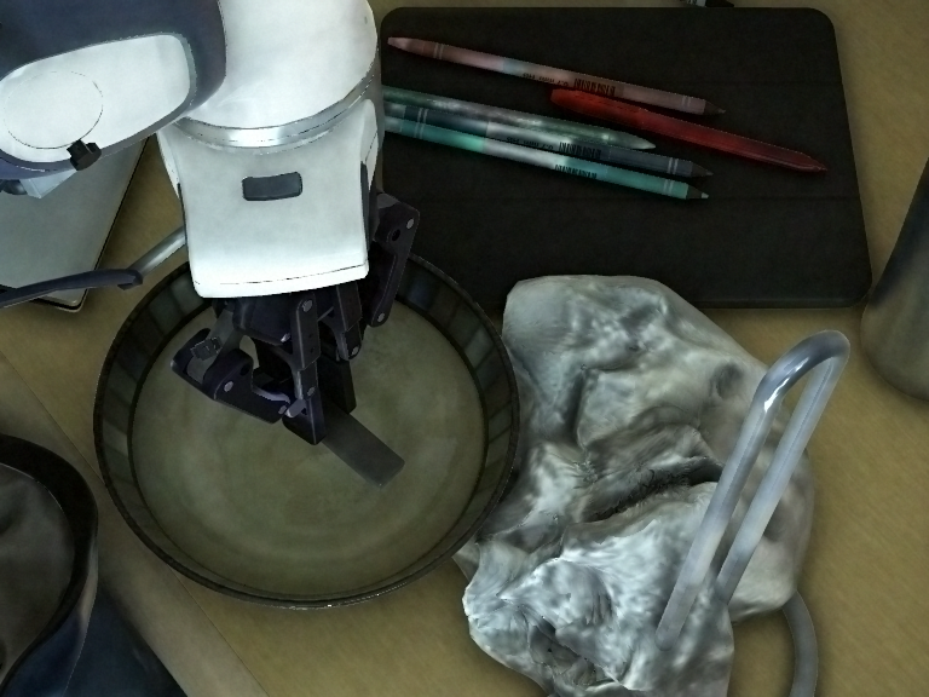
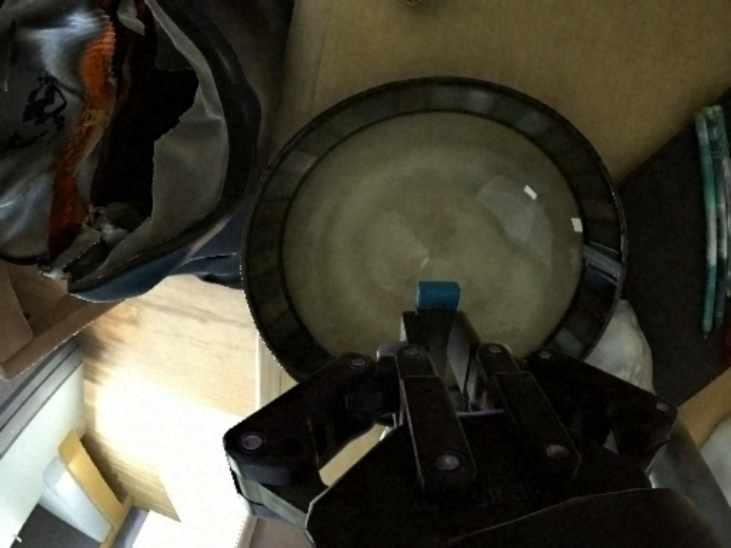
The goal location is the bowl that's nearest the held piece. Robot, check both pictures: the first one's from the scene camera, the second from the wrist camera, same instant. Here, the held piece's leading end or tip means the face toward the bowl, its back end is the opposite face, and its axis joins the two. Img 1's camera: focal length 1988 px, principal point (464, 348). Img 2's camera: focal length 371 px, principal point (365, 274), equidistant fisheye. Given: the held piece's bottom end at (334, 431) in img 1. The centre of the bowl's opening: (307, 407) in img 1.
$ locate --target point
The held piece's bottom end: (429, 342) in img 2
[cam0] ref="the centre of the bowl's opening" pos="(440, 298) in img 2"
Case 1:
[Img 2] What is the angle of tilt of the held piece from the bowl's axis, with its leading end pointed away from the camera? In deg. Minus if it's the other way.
-4

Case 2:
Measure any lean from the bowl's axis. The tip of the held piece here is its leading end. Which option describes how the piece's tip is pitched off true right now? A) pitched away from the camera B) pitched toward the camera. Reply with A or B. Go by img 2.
B

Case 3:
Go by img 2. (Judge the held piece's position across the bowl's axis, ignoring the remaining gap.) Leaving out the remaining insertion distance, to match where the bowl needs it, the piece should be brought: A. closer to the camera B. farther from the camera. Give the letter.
A

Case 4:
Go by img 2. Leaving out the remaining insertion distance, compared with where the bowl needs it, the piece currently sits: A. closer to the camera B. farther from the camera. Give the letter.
B

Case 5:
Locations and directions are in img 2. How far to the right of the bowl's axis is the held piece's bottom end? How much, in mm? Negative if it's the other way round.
-7.5

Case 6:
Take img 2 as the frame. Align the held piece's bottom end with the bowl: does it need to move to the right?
Yes

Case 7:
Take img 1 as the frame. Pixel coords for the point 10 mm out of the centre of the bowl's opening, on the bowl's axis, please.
(307, 398)

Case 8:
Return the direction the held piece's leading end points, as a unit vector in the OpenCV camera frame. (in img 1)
[-0.14, 0.49, 0.86]

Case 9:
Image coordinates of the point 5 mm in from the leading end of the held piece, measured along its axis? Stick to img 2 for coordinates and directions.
(430, 349)

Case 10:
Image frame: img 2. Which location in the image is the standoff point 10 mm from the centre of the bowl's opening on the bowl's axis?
(442, 309)

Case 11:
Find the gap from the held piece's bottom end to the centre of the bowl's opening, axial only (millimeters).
8.3

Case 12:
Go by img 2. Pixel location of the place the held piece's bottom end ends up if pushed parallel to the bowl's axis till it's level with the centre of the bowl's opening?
(428, 332)

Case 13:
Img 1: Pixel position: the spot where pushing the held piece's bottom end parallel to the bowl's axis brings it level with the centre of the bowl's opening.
(334, 439)

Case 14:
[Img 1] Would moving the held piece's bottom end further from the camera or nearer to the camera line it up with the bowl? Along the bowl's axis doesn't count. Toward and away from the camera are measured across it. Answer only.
Further

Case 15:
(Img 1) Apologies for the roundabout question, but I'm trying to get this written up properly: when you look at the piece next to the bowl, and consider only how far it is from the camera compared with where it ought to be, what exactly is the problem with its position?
It's too close to the camera
